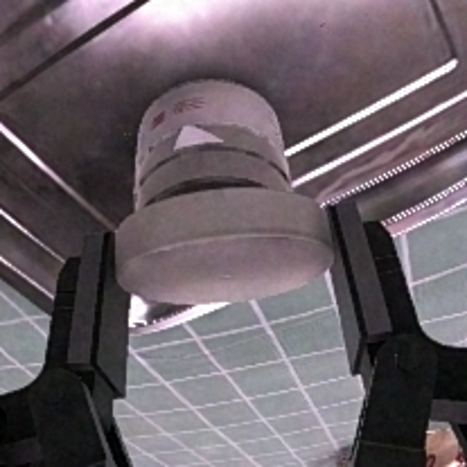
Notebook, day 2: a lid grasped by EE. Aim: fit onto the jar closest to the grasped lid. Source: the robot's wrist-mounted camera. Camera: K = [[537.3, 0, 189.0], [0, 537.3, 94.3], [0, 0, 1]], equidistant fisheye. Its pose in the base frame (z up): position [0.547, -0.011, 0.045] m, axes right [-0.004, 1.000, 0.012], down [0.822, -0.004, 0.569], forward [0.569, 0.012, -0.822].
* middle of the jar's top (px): (215, 234)
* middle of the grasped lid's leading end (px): (222, 234)
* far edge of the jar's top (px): (218, 281)
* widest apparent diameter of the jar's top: 162 px
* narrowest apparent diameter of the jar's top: 104 px
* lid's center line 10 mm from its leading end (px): (225, 272)
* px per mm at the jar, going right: 3.5
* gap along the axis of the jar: 11 mm
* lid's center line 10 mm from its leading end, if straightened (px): (224, 266)
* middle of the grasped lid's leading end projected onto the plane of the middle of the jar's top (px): (219, 203)

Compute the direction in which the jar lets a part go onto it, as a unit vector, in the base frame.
[0.00, 0.00, -1.00]

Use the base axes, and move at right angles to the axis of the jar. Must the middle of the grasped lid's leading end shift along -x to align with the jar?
no

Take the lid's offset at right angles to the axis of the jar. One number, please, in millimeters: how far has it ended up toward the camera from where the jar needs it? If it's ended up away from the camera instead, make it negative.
+13 mm

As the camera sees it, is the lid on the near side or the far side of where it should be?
the near side

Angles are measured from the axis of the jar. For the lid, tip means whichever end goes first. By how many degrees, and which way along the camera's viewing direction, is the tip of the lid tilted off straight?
19° toward the camera

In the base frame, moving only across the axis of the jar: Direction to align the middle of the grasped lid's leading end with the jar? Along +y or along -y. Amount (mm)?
1 mm -y
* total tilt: 19 degrees
